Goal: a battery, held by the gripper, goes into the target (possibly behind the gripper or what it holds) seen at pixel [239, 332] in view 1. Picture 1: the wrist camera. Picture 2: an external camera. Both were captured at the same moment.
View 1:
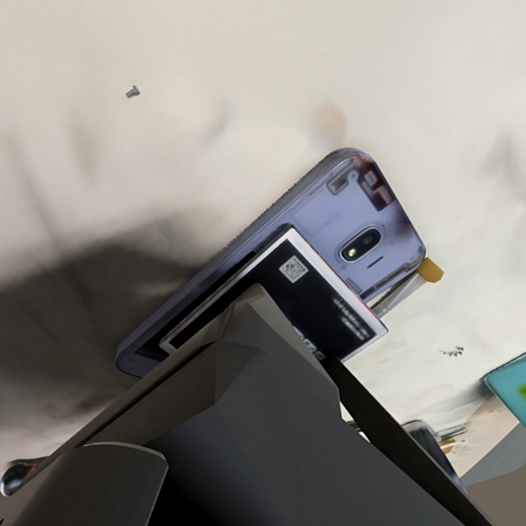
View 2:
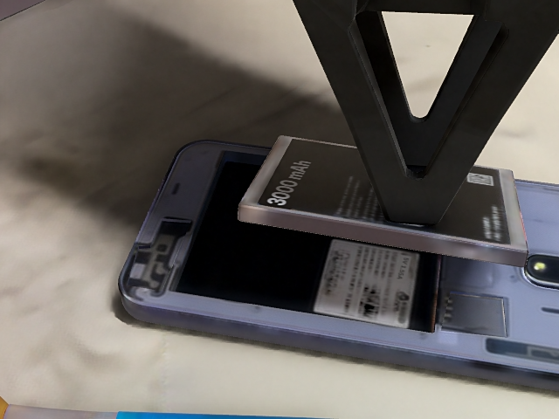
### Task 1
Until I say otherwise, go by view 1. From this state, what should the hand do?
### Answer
Tilt the battery's back end 10° right and 19° farther from the camera, pivoting on its leading end. Move the battery 15.0 mm left and 13.7 mm farther from the camera. Then slide it straight in.
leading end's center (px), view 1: (271, 332)
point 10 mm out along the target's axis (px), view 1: (241, 349)
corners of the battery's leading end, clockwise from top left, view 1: (161, 338), (291, 222), (385, 325), (255, 415)
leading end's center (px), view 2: (385, 200)
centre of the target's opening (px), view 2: (318, 231)
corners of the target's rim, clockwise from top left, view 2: (224, 149), (450, 179), (435, 334), (168, 291)
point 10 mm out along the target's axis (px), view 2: (318, 209)
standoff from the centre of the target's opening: 15.1 mm
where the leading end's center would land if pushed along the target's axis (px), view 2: (381, 234)
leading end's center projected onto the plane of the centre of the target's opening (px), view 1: (264, 308)
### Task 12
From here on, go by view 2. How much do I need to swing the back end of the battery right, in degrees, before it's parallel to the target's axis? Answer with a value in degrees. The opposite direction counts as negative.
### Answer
-4
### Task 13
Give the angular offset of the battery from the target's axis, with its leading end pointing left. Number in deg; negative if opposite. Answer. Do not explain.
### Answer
4
